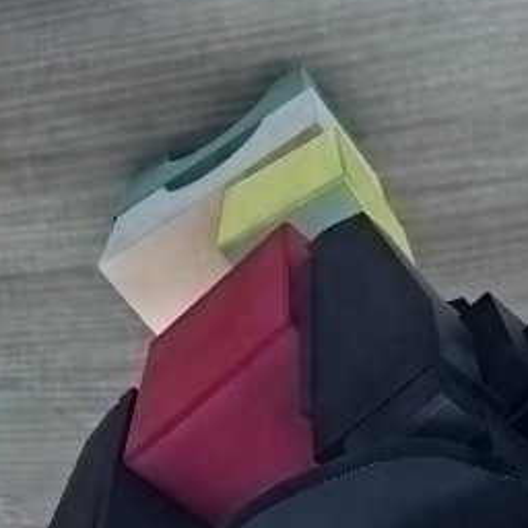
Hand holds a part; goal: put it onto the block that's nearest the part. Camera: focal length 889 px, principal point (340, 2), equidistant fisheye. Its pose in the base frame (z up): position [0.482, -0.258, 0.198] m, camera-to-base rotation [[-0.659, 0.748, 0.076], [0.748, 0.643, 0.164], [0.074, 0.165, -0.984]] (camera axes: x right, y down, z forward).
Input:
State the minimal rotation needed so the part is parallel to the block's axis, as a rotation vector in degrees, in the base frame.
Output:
[0, 0, 0]

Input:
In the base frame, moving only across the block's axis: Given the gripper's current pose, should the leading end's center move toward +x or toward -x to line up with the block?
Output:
-x

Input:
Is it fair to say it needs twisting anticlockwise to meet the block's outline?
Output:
No

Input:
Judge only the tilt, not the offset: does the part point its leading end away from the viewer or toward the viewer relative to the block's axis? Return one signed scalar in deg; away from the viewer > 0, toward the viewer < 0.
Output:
0

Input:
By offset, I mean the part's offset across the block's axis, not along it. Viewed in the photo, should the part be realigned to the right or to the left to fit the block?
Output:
Right

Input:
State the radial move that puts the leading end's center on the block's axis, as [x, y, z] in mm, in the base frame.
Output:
[-1.0, 9.2, 0.0]

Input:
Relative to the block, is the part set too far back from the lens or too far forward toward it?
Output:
Too far forward toward the lens, 6 mm.
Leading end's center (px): (283, 339)
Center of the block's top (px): (321, 272)
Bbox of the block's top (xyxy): [211, 171, 426, 363]
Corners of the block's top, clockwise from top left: (211, 249), (347, 171), (426, 292), (296, 363)
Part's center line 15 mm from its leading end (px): (284, 395)
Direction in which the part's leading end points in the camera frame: [-0.07, -0.17, 0.98]
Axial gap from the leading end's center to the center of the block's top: 33 mm
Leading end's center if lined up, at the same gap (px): (332, 366)
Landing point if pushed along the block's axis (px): (280, 248)
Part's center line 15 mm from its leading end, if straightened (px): (285, 394)
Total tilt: 0 degrees
